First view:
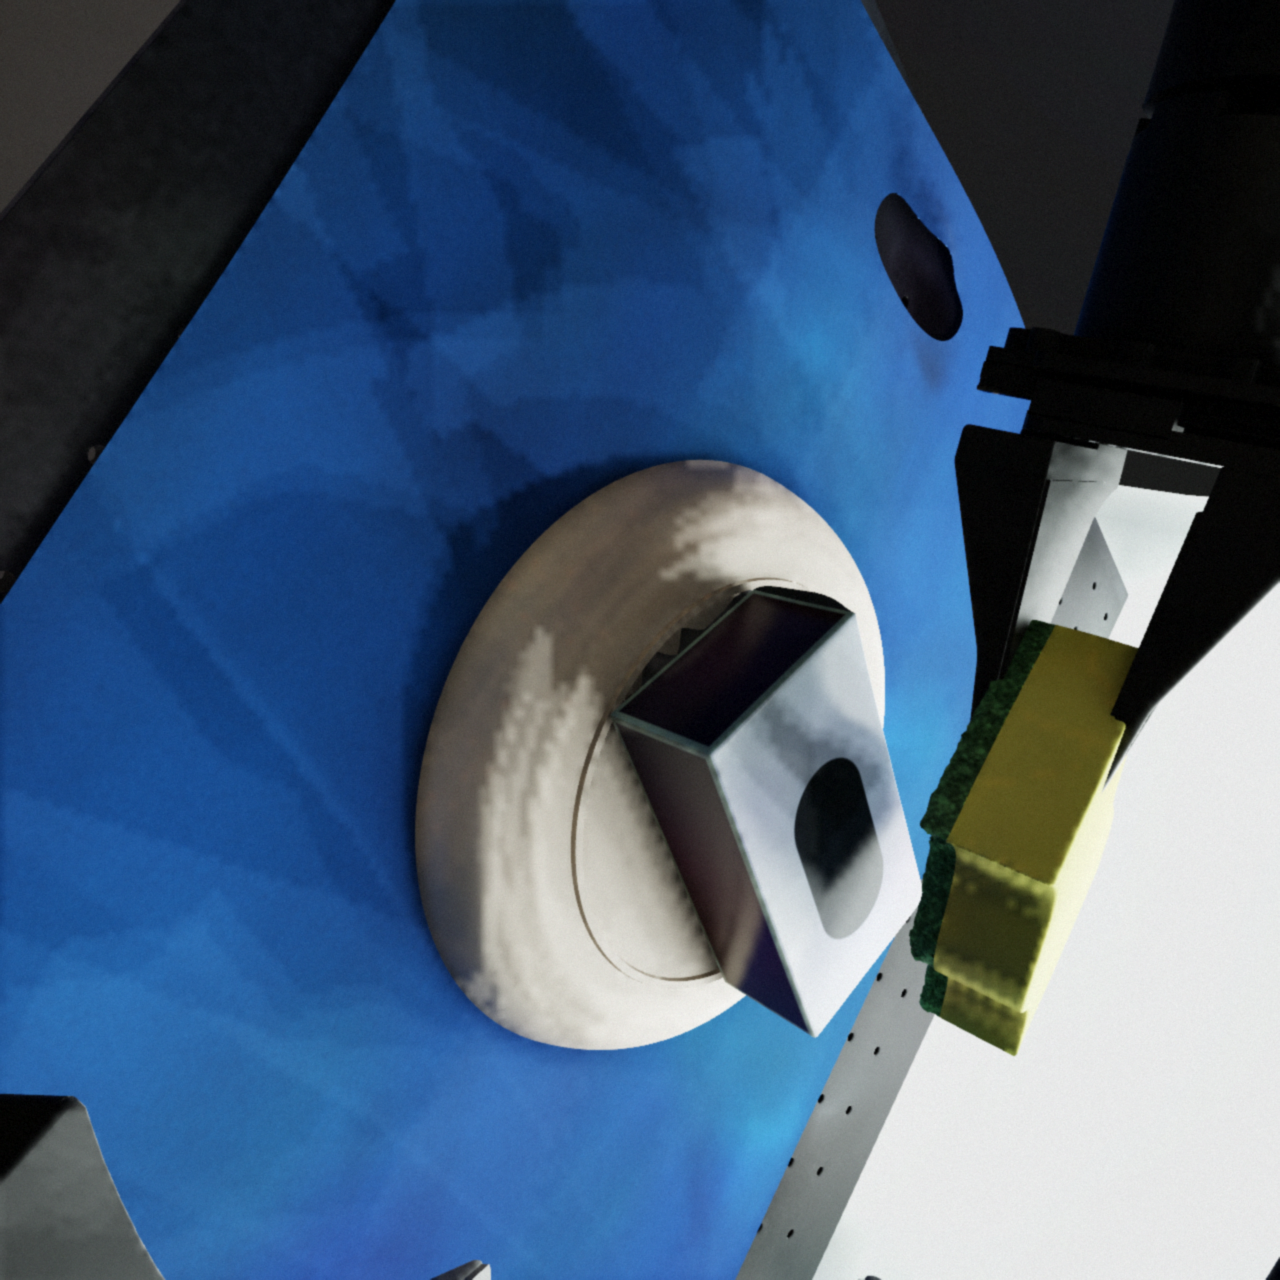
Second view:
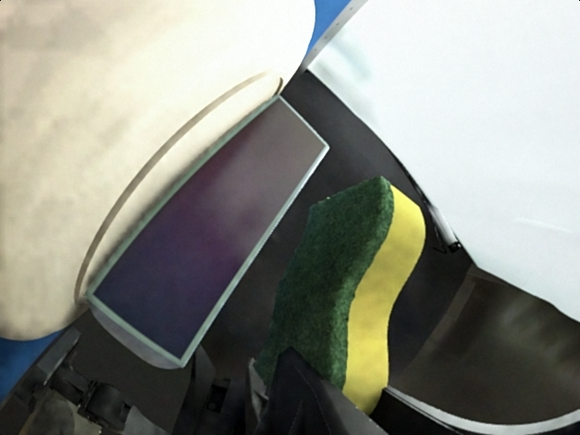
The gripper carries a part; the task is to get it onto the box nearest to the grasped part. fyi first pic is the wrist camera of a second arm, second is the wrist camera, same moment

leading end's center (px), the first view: (965, 821)
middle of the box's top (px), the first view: (835, 838)
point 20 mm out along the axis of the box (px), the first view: (896, 864)
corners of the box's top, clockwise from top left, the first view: (709, 755), (859, 610), (927, 898), (815, 1041)
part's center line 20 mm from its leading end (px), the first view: (1041, 852)
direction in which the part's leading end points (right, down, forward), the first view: [-0.80, -0.30, 0.51]
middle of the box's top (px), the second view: (242, 244)
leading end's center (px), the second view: (305, 287)
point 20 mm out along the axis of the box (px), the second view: (273, 269)
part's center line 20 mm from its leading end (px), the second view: (340, 300)
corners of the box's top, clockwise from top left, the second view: (271, 187), (331, 146), (184, 371), (165, 334)
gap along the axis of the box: 30 mm
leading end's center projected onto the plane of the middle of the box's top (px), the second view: (255, 245)
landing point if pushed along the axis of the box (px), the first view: (870, 785)

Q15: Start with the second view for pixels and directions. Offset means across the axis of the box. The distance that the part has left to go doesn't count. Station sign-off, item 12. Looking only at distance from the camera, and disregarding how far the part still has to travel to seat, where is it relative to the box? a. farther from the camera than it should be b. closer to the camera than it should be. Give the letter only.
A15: b

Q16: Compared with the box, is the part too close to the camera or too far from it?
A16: Too close

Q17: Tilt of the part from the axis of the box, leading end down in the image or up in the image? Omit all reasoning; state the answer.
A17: down

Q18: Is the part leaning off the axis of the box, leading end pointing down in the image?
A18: yes

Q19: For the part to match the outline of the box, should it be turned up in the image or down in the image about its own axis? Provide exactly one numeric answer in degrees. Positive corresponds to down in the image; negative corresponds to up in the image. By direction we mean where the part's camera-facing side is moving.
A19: -7

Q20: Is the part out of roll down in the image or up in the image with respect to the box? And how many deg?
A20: 7 degrees down

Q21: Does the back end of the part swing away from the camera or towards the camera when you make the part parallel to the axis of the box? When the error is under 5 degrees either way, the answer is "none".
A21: none

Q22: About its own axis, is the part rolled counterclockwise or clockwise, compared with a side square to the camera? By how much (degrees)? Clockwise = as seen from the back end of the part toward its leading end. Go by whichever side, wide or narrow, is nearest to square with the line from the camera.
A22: 8 degrees clockwise

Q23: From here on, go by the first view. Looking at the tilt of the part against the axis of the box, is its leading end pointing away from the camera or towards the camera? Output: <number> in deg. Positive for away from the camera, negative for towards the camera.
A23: -15

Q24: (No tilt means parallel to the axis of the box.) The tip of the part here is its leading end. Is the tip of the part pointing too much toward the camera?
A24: Yes

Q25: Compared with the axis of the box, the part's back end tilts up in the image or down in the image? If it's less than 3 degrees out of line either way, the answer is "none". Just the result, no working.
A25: none
